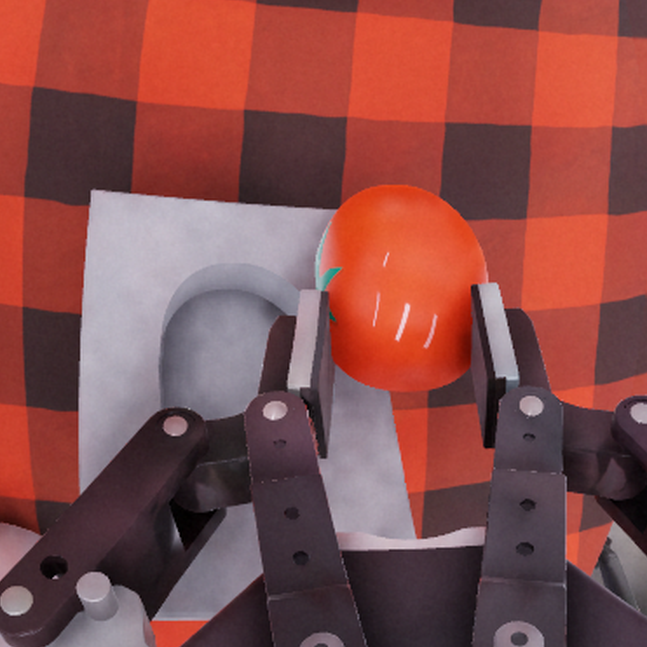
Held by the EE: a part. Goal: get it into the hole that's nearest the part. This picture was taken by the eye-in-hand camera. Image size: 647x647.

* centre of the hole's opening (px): (246, 366)
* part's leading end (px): (398, 296)
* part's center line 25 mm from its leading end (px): (415, 231)
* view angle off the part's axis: 40 degrees
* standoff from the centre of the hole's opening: 0.020 m
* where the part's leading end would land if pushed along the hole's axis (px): (378, 325)

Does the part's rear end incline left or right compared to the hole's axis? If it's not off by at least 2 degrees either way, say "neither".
left

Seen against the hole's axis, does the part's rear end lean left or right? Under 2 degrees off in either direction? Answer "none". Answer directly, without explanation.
left

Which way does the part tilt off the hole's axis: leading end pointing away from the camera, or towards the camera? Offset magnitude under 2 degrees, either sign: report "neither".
towards

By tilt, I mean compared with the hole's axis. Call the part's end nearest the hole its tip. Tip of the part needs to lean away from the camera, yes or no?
Yes

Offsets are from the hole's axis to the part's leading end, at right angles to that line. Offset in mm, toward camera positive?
-31 mm

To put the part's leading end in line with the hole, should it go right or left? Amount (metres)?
left, 0.025 m

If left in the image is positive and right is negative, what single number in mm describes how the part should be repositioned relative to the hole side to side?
+25 mm
